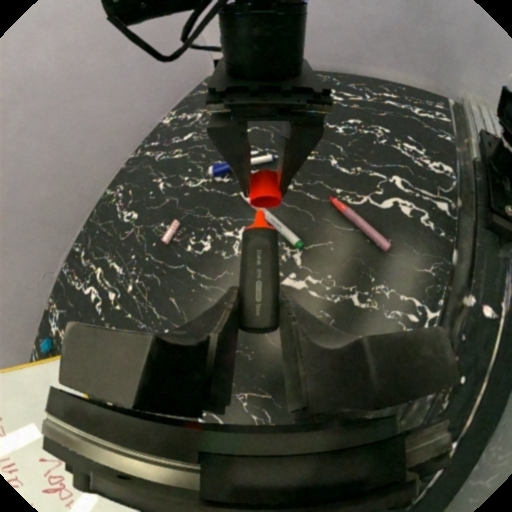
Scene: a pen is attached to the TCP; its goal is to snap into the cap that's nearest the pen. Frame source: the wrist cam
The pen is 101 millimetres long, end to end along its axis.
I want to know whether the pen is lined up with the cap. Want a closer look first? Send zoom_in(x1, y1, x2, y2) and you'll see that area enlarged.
zoom_in(180, 180, 280, 280)
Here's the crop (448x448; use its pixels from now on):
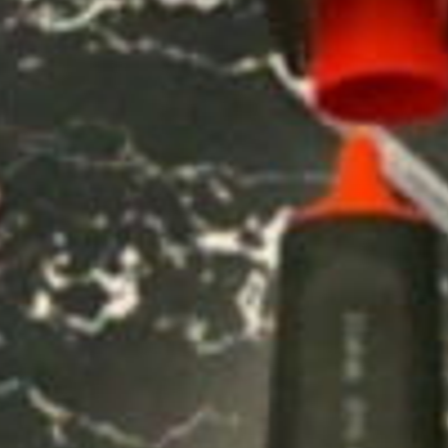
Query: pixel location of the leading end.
(360, 131)
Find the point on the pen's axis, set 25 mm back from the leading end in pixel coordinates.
(359, 232)
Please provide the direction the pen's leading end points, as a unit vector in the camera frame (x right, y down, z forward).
[0.02, -0.82, 0.58]
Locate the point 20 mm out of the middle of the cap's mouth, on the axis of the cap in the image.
(384, 188)
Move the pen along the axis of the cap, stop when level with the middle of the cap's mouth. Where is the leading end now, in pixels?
(360, 106)
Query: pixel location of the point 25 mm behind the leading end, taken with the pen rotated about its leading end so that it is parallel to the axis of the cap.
(361, 247)
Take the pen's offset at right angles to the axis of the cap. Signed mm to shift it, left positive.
-4.2 mm
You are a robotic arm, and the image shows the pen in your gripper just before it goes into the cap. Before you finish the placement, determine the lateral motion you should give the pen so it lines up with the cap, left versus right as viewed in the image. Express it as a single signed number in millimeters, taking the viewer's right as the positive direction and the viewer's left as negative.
+4.2 mm
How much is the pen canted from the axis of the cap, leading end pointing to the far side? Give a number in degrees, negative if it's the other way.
10.0
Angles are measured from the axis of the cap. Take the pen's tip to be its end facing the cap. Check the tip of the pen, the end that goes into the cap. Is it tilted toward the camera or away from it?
Away from it
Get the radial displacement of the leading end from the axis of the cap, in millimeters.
4.6
